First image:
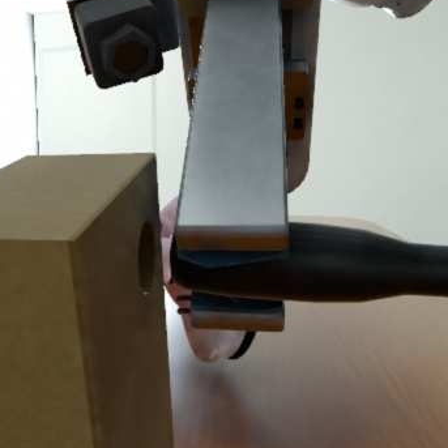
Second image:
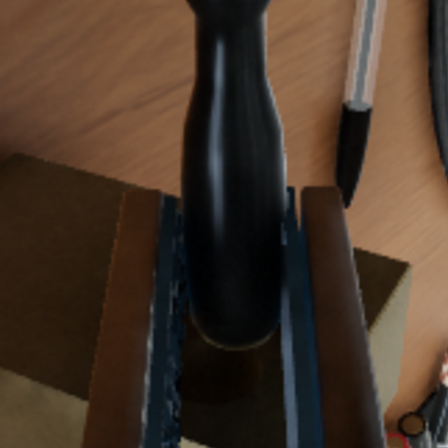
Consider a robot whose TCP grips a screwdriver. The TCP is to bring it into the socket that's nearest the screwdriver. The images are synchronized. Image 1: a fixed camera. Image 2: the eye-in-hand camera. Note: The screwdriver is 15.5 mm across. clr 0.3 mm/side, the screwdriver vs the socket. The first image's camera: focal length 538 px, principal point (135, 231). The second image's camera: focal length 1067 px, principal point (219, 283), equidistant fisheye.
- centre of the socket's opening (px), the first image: (147, 256)
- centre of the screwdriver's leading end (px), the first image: (170, 253)
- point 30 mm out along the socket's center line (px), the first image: (291, 260)
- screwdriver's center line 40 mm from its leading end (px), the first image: (381, 266)
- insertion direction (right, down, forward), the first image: [-0.97, -0.01, 0.25]
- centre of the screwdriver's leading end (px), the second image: (237, 331)
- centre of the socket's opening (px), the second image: (212, 369)
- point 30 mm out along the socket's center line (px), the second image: (207, 216)
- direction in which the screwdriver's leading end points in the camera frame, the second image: [0.03, 0.81, 0.59]
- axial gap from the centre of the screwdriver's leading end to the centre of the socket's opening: 6.0 mm
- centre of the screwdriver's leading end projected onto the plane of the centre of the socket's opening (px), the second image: (237, 359)
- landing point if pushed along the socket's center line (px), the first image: (142, 252)
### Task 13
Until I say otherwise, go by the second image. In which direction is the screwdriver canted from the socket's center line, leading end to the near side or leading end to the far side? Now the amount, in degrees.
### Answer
near side, 3°
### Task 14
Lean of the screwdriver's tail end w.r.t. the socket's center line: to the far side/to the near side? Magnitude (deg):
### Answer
far side, 3°
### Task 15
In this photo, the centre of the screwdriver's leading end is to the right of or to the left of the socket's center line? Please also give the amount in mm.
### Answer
right, 4.1 mm
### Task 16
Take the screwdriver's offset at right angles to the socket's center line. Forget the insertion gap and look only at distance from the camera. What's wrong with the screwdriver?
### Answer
Too far from the camera.
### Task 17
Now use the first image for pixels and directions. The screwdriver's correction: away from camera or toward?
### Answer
Away from the camera.
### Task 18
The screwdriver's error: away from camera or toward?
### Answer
Toward the camera.
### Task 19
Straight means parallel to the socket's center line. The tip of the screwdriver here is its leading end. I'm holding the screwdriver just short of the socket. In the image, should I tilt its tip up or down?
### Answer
Down
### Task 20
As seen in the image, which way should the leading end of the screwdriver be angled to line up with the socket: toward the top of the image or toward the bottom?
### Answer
bottom
